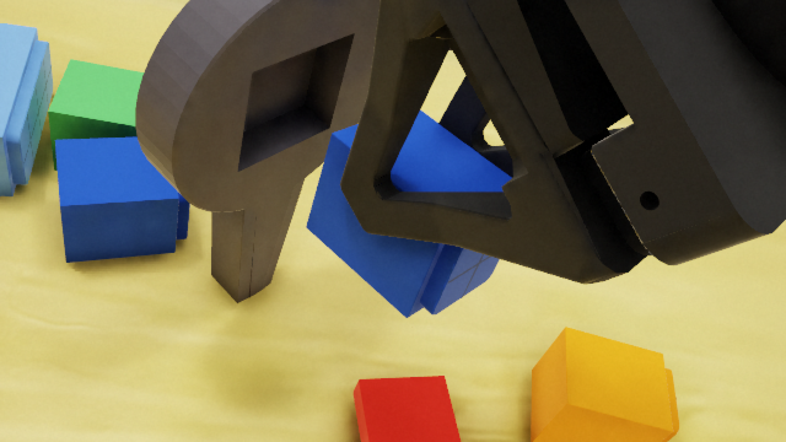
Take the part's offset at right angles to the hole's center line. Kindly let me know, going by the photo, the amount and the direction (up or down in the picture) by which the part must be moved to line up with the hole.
Up, 0.8 mm
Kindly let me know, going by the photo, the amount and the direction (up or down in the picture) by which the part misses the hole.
Down, 0.8 mm
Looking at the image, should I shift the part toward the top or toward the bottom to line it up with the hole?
Shift it toward the top of the image.
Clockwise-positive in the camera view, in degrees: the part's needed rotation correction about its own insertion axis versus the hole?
-7.0°
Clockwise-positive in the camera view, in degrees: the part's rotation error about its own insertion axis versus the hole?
7.0°
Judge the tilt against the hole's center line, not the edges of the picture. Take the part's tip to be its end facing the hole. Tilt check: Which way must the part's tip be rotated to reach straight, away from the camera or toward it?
The tip must be rotated 4.4° toward the camera.
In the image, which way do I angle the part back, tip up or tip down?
Tip up
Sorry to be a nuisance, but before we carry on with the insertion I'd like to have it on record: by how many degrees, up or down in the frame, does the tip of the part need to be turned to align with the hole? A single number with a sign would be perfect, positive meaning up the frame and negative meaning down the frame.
+2.6°
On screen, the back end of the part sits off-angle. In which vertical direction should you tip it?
Down
